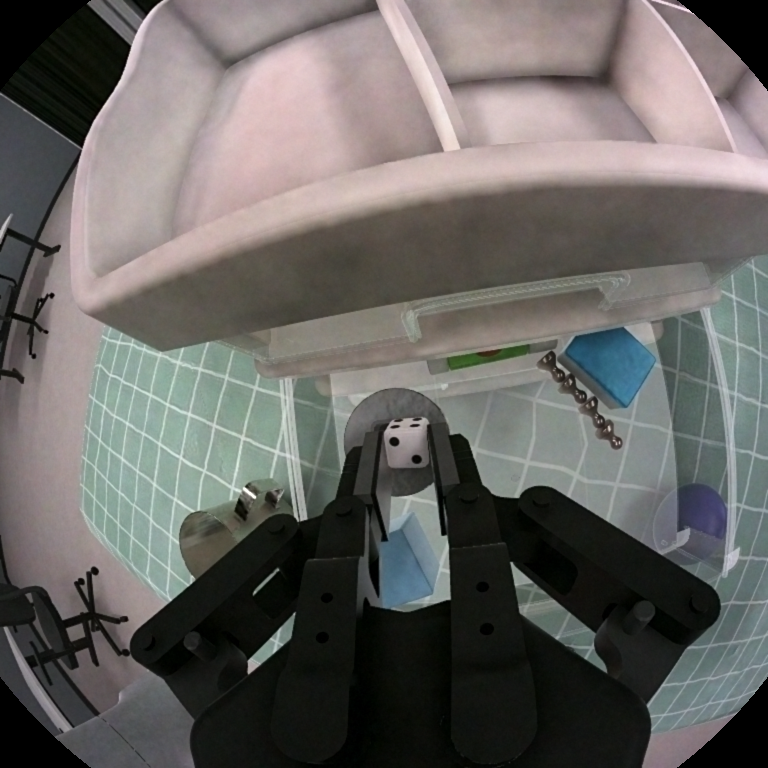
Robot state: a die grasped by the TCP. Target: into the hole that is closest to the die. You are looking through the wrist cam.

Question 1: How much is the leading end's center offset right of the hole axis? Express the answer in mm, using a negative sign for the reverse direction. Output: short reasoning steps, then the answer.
Leading end at (411, 435), hole at (395, 442)
Gap along the axis ≈ 12.3 mm
Pushed straight in, it lands at (416, 434)
Its miss has a component of 20.9 px right
Scale that way ≈ 2.21 px/mm
Offset = 20.9 / 2.21 = 9.5 mm
Answer: 9.5
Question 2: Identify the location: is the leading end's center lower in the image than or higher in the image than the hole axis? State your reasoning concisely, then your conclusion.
Leading end at (411, 435), hole at (395, 442)
Gap along the axis ≈ 12.3 mm
Pushed straight in, it lands at (416, 434)
Its miss has a component of 7.8 px up in the image
Scale that way ≈ 2.24 px/mm
Offset = 7.8 / 2.24 = 3.5 mm
Answer: higher
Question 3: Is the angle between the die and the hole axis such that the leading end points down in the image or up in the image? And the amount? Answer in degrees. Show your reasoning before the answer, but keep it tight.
Leading end at (411, 435)
10 mm back along its center line: (407, 444)
If it were straight, that would be at (407, 435)
The difference has a component of 9.0 px down in the image
At about 2.64 px/mm, that's 9.0 / 2.64 = 3.4 mm
Its tail end leans asin(3.4 / 10) = 20° that way, so its leading end points up in the image
Answer: 20 degrees up
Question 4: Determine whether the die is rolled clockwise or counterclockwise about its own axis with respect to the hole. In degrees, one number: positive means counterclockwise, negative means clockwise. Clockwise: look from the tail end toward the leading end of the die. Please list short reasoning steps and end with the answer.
Across its leading end, its midline runs from (393, 436) to (430, 434)
Matched to the hole, that would run from (393, 436) to (430, 433)
So it's rolled about 2° clockwise
Answer: -2
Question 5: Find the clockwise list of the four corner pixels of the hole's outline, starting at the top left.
(373, 423), (413, 419), (417, 461), (376, 464)
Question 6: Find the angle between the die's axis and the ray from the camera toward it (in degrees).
22
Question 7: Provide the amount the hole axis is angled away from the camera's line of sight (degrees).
12
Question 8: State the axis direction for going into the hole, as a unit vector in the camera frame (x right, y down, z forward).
[0.24, 0.14, 0.96]
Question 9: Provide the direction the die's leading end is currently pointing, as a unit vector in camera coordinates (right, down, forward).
[0.21, -0.21, 0.95]
